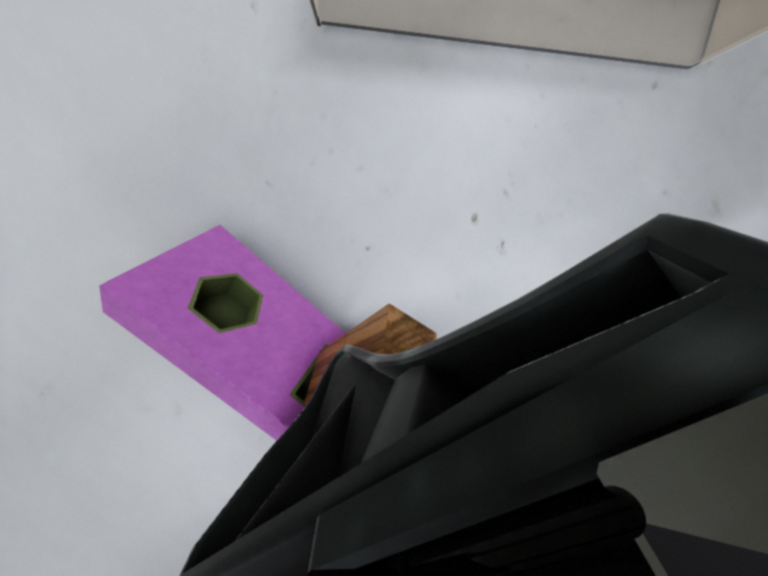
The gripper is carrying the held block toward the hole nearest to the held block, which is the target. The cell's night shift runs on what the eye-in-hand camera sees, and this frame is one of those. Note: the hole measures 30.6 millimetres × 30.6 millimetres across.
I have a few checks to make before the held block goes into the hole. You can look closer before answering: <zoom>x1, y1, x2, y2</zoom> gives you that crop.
<zoom>240, 300, 450, 510</zoom>
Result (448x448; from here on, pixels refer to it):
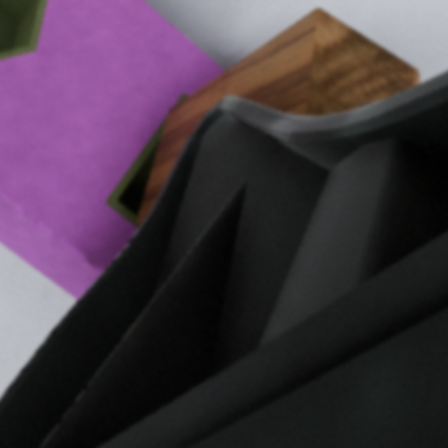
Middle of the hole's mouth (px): (200, 185)
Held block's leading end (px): (203, 184)
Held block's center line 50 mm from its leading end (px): (339, 115)
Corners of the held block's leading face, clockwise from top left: (168, 109), (259, 152), (241, 264), (134, 224)
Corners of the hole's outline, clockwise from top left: (185, 102), (270, 173), (218, 279), (116, 200)
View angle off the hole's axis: 31 degrees
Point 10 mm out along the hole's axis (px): (220, 175)
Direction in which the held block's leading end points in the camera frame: [-0.64, 0.48, 0.60]
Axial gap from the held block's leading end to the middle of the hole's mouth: 1.4 mm
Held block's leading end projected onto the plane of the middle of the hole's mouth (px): (201, 186)
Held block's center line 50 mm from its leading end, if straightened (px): (327, 119)

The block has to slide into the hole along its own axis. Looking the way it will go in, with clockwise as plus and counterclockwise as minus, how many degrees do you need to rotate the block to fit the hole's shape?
+17°

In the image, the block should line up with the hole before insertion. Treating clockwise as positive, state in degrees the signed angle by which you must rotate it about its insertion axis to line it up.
+17°

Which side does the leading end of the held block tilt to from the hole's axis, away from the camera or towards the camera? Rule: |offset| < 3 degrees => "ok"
Towards

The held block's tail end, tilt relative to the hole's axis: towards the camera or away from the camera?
Away
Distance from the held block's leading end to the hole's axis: 0.1 mm
